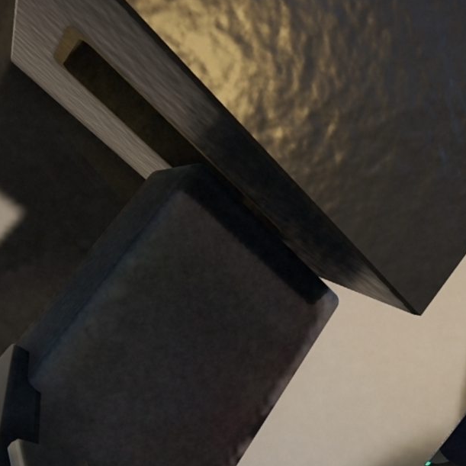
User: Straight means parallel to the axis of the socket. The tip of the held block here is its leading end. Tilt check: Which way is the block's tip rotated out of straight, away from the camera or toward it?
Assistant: The tip is rotated 6.9° away from the camera.
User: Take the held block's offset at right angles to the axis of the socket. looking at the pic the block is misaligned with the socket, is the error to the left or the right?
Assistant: to the right
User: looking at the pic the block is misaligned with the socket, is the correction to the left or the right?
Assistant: to the left
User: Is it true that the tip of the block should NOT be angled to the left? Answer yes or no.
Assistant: yes
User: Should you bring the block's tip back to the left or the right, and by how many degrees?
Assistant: The right, 1.8°
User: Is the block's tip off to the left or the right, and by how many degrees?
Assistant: The left, 1.8°
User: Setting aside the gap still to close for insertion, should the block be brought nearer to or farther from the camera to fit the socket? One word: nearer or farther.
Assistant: nearer
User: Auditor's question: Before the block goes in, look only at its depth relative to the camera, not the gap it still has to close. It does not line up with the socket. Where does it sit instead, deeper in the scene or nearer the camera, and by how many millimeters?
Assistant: Deeper in the scene, 7.3 mm
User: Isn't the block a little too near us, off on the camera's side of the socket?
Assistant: No
